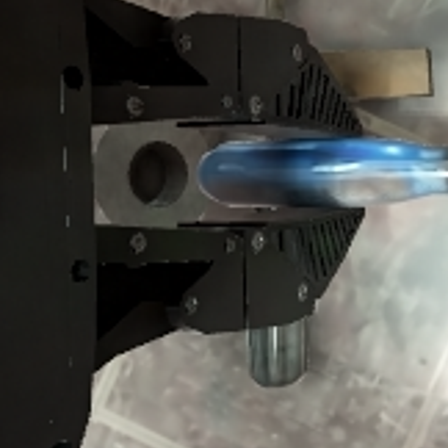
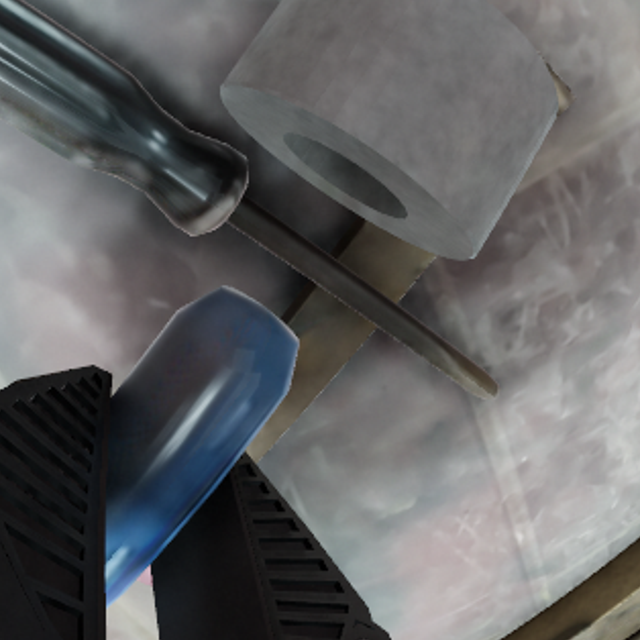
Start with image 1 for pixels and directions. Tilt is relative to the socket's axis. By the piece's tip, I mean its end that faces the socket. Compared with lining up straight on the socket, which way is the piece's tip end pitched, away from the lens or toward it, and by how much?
Toward the lens, 9.1°

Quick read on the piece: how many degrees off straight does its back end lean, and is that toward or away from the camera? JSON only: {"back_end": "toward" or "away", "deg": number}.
{"back_end": "away", "deg": 9.1}

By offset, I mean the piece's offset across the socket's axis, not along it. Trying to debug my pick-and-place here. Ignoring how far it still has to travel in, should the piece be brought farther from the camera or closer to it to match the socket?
Farther

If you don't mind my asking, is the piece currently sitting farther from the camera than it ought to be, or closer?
closer
